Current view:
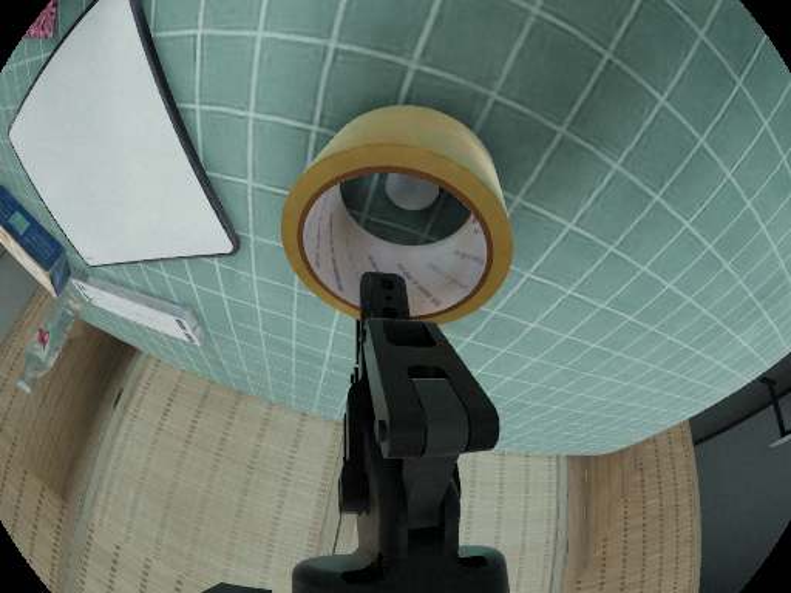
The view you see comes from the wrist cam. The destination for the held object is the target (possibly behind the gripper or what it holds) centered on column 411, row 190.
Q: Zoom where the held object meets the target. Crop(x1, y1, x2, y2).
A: crop(320, 90, 560, 330)
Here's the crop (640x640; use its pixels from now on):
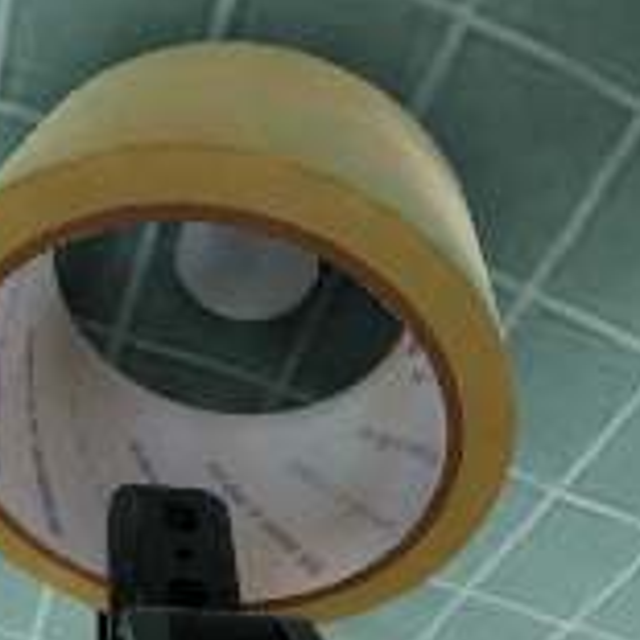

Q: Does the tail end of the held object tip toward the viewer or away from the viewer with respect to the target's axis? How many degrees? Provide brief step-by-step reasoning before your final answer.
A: Leading end at (233, 271)
50 mm back along its center line: (197, 429)
If it were straight, that would be at (193, 436)
The difference has a component of 6.9 px toward the viewer
At about 4.8 px/mm, that's 6.9 / 4.8 = 1.4 mm
Its tail end leans asin(1.4 / 50) = 2° that way, so its leading end points away from the viewer
Final answer: Toward, 2 degrees

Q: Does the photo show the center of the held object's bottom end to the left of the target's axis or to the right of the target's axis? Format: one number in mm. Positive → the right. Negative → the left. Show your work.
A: Leading end at (233, 271), target at (244, 266)
Gap along the axis ≈ 1.5 mm
Pushed straight on, it lands at (234, 267)
Its miss has a component of 10.0 px to the left
Scale that way ≈ 5.05 px/mm
Offset = 10.0 / 5.05 = 2.0 mm
Final answer: -2.0
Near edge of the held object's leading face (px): (284, 46)
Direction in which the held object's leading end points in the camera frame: [0.14, -0.74, 0.66]
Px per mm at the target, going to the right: 5.1
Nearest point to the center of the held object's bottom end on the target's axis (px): (243, 270)
